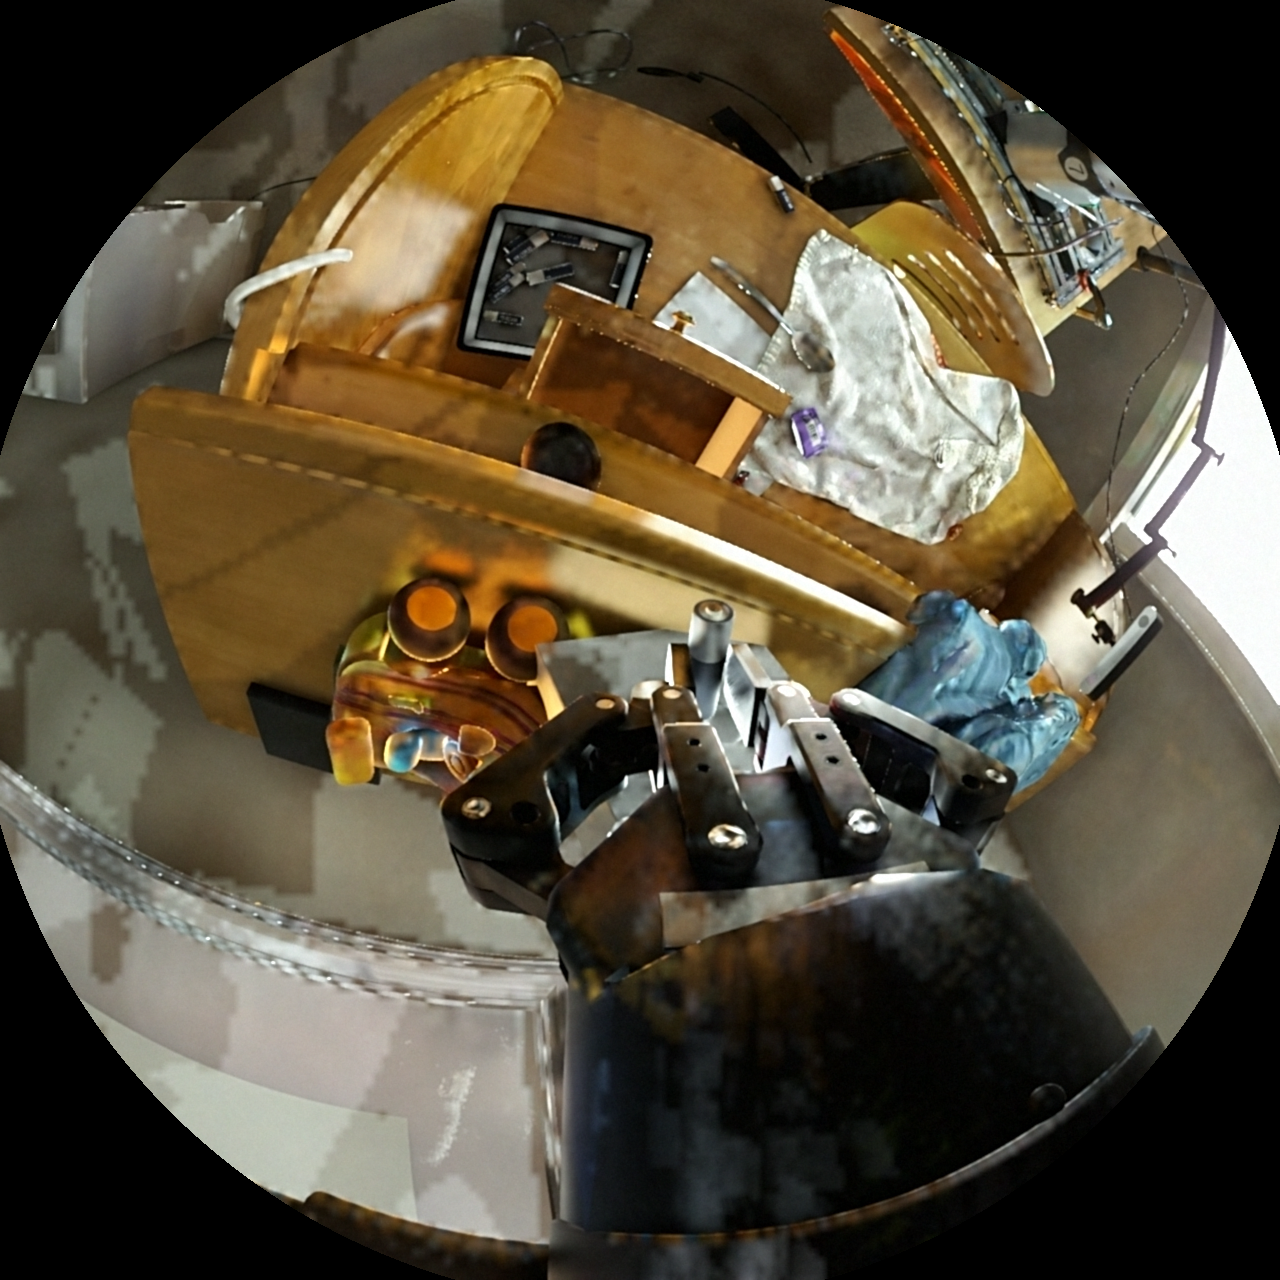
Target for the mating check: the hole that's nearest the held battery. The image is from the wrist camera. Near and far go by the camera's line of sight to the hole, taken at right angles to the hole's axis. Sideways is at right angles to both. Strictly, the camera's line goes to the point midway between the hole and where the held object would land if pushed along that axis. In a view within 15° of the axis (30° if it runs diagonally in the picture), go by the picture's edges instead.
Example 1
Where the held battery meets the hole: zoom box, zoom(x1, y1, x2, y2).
zoom(590, 580, 810, 800)
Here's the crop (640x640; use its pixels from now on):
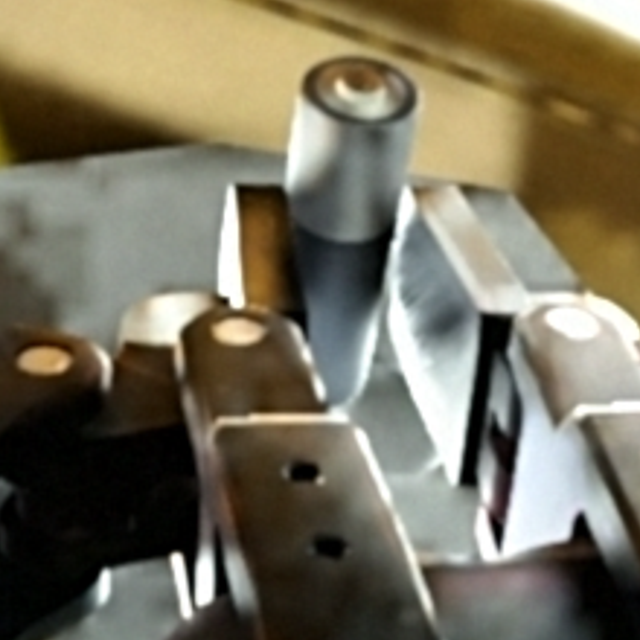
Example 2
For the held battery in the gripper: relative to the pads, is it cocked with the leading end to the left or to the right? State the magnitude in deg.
1 degree left
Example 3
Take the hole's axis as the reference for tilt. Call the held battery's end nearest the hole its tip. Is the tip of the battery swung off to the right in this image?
Yes.
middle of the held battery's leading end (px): [313, 374]
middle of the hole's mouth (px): [386, 417]
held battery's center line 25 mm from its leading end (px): [336, 244]
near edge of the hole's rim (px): [359, 460]
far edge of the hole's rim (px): [411, 378]
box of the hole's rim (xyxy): [323, 362, 448, 475]
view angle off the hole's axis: 46 degrees
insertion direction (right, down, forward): [-0.30, 0.71, 0.64]
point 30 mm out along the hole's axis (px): [484, 279]
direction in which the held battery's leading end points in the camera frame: [-0.02, 0.76, 0.65]
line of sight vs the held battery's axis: 41 degrees
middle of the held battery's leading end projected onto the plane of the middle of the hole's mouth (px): [303, 391]
